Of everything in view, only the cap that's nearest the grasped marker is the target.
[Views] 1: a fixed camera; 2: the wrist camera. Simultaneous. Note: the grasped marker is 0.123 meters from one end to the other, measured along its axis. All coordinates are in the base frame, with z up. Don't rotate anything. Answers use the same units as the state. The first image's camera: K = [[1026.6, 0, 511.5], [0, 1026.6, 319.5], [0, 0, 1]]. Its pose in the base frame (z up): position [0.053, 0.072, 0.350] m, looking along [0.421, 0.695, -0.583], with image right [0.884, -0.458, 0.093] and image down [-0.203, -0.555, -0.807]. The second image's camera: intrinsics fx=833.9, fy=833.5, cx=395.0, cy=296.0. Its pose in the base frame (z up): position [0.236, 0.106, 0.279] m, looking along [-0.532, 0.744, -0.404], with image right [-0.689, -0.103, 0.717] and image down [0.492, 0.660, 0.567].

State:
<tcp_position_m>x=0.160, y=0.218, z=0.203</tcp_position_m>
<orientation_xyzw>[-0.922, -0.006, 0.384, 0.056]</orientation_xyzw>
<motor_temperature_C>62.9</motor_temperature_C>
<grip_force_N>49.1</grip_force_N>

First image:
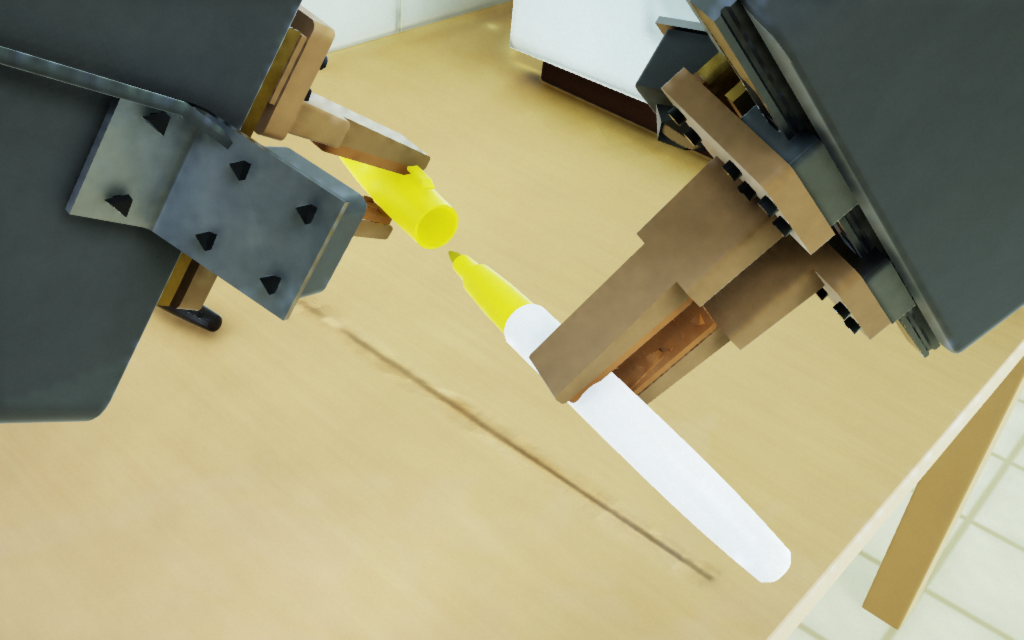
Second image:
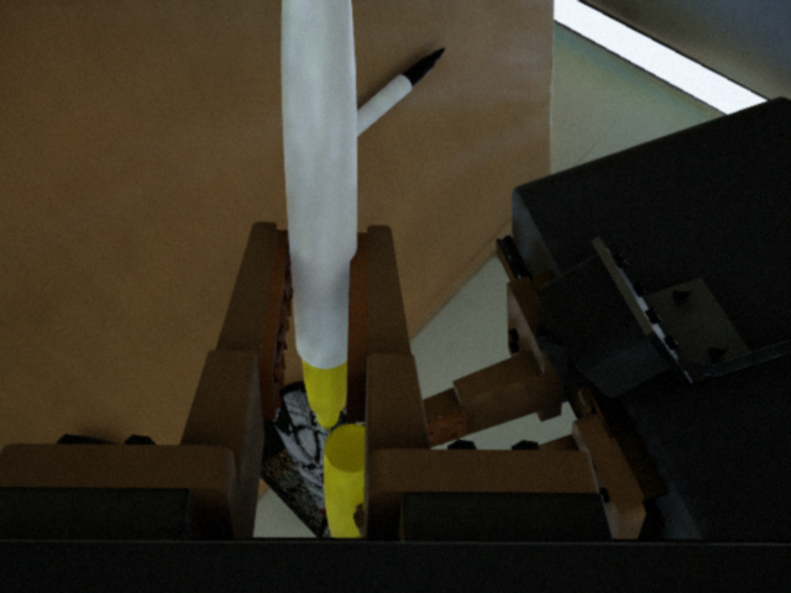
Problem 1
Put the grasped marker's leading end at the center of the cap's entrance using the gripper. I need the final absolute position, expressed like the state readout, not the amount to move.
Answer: x=0.158, y=0.222, z=0.209
